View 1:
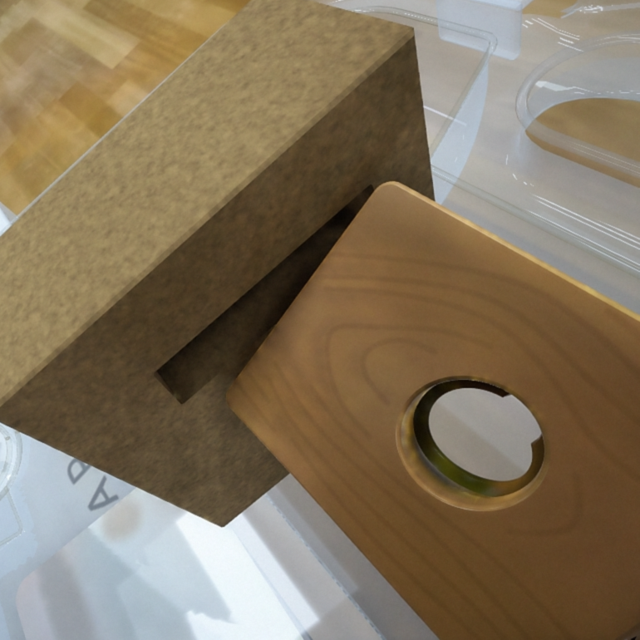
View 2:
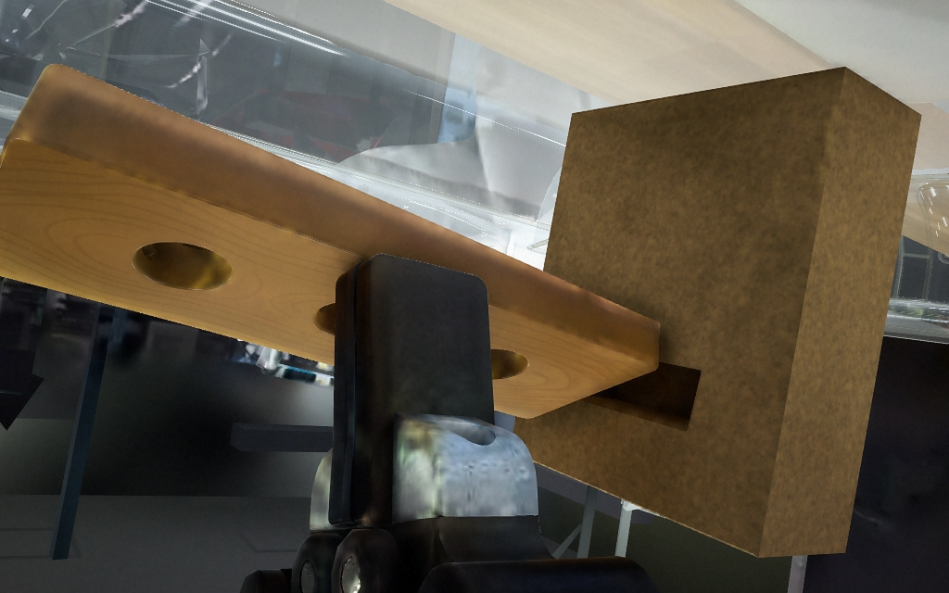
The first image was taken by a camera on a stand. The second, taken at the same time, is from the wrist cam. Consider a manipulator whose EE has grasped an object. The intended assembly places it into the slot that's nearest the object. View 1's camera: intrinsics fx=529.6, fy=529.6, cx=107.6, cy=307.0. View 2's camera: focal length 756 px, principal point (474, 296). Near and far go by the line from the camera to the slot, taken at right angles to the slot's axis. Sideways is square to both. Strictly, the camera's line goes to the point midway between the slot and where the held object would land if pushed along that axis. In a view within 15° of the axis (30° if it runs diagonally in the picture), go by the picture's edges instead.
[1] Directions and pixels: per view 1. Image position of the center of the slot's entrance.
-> (269, 302)
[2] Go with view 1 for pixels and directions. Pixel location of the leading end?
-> (299, 300)
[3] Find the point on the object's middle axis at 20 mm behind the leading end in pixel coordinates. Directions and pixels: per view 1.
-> (414, 392)
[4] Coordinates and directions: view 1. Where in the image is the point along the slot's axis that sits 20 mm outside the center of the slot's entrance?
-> (367, 390)
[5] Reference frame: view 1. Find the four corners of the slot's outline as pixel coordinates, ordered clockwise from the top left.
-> (148, 377), (371, 183), (384, 231), (182, 404)
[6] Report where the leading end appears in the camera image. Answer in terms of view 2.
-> (595, 376)
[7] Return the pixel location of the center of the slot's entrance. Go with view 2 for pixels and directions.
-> (615, 381)
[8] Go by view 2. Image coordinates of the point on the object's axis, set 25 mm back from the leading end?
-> (506, 344)
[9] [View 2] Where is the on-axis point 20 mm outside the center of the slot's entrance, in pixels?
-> (546, 371)
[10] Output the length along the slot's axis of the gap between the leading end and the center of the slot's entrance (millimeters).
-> 3.1
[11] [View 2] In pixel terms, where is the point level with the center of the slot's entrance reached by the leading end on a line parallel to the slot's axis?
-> (605, 377)
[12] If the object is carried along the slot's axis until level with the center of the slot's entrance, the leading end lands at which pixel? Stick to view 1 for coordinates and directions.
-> (286, 289)
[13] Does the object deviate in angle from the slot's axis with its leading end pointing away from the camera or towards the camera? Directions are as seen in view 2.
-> towards
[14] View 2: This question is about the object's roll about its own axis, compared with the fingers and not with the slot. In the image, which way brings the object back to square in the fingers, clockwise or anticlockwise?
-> clockwise
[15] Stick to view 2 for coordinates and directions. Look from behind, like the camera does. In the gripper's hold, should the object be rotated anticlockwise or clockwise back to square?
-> It should be rotated clockwise by 5 degrees.
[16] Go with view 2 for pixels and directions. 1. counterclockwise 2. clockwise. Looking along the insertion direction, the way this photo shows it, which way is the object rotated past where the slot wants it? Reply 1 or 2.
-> 1
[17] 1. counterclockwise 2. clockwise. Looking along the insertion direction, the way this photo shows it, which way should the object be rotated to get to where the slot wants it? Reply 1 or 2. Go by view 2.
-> 2
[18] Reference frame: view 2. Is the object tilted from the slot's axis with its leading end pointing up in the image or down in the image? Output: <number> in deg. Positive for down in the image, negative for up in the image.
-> 9
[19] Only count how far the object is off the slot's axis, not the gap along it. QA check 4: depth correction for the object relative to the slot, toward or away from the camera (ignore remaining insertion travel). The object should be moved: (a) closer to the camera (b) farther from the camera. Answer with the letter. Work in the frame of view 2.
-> a
